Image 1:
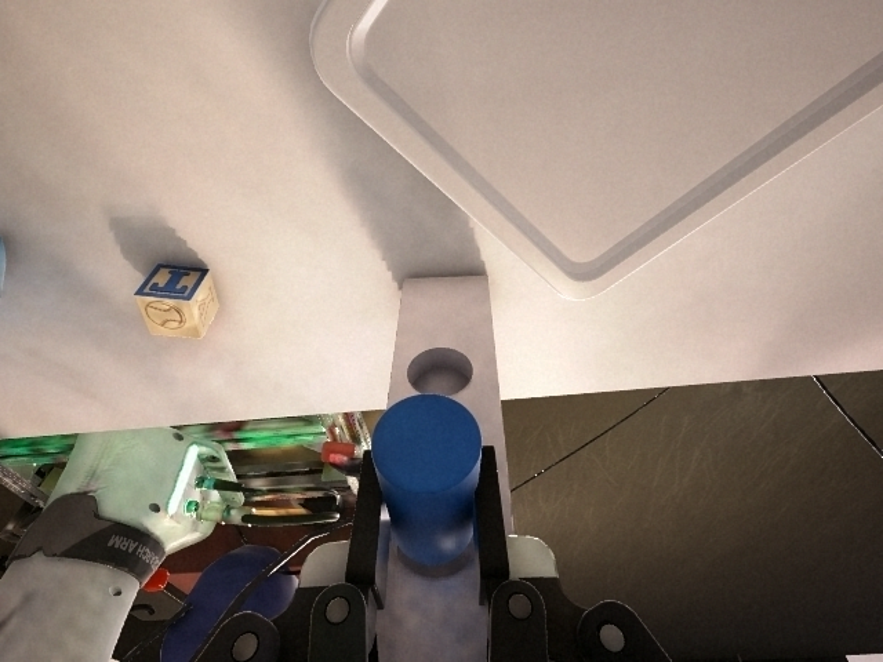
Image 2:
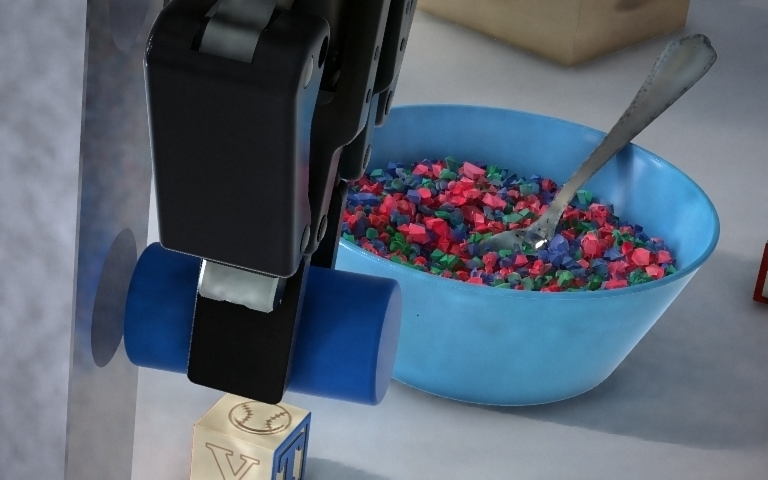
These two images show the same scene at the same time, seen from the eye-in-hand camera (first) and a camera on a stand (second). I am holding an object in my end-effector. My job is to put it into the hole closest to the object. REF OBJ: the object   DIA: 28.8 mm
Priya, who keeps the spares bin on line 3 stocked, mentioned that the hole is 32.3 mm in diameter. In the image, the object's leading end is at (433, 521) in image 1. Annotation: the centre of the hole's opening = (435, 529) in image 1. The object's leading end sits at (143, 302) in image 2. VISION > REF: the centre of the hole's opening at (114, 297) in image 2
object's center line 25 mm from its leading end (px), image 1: (430, 491)
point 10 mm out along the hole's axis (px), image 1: (434, 518)
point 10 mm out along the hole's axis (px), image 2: (156, 305)
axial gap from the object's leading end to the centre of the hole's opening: 0.007 m
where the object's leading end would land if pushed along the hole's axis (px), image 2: (115, 297)
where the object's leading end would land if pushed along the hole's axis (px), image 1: (434, 529)
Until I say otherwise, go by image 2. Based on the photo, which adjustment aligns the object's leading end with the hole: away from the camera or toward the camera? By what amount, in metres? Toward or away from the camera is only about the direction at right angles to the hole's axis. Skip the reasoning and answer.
0.000 m
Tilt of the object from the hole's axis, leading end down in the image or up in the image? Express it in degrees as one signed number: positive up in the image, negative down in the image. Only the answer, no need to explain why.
-1.5
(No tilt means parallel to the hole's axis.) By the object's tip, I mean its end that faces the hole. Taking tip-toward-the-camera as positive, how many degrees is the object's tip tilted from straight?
-3.3 degrees
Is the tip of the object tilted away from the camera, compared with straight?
Yes
